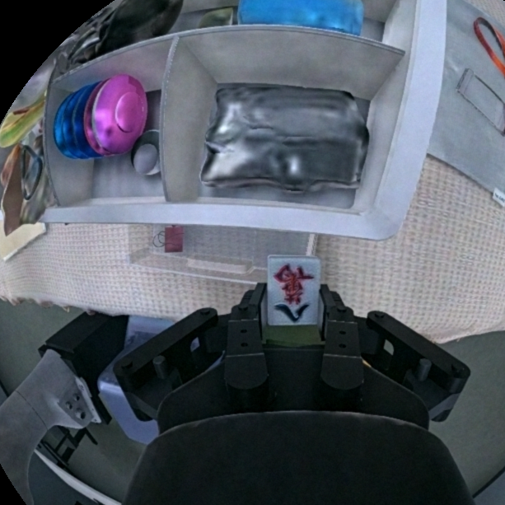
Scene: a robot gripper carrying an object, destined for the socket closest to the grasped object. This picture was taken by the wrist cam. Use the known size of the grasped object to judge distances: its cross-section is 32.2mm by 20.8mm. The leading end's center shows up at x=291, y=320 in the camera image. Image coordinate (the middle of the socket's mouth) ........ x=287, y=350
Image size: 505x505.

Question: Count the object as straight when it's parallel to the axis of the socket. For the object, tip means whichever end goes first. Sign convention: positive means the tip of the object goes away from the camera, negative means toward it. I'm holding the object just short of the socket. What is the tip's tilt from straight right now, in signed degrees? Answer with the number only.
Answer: -11
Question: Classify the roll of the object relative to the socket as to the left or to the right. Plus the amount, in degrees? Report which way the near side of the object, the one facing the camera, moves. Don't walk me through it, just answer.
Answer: 8° right
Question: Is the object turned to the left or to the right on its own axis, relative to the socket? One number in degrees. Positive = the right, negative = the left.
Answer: +8
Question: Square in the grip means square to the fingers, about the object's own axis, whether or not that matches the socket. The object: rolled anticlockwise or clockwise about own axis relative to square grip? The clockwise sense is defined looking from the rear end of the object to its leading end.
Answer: anticlockwise
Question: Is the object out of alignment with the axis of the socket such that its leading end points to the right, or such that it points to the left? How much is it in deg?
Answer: 8° right
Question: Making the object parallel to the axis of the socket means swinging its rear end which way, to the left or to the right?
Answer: right
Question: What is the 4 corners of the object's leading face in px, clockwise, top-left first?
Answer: x=267, y=316, x=312, y=316, x=319, y=325, x=267, y=326
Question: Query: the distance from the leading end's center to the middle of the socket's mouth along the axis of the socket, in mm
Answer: 24.1
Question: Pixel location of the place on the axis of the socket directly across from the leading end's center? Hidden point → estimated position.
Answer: x=291, y=320
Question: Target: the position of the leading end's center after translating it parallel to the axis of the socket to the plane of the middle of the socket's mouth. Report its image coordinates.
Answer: x=287, y=350
